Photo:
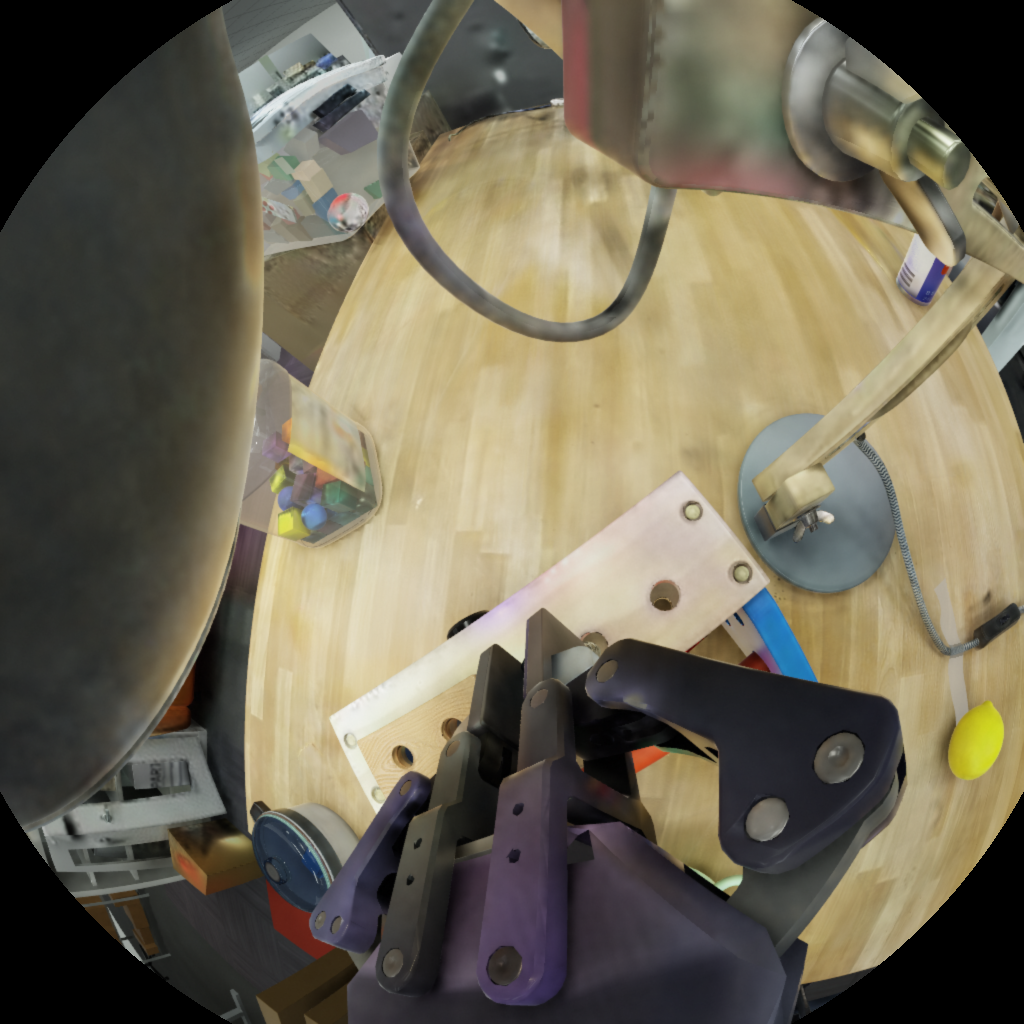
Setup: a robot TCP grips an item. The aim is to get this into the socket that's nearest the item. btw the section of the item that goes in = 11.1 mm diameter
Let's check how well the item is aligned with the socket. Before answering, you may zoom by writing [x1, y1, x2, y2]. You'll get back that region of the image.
[550, 600, 650, 700]
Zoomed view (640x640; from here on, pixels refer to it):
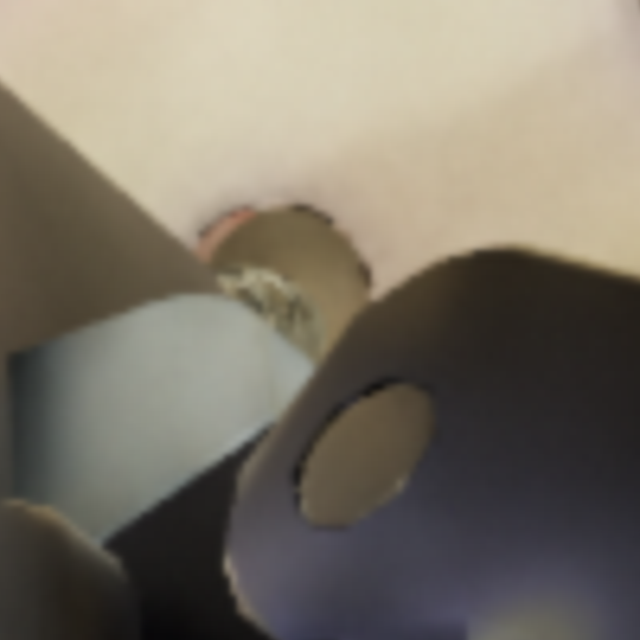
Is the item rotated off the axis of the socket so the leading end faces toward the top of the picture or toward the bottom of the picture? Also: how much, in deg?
Can't tell exactly from this view: somewhere between 19.0° up and 45.0° down. I'd look again from closer, or from another side.
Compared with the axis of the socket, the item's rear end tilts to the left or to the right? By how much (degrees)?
Hard to tell from this view: probably between 18.0° left and 47.0° right. A closer look or another angle would help.
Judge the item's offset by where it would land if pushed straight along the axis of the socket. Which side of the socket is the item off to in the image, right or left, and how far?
Right, 0.9 mm
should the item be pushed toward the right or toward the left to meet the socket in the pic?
toward the left
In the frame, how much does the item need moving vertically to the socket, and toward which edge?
1.9 mm, toward the top edge
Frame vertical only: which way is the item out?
Toward the bottom
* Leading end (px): (271, 333)
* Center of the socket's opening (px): (271, 302)
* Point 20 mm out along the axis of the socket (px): (227, 314)
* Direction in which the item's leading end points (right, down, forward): [0.48, 0.19, 0.86]
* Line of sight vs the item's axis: 18.8°
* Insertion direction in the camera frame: [0.34, 0.28, 0.90]
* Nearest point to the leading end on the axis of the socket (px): (258, 306)
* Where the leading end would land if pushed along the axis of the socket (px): (285, 328)
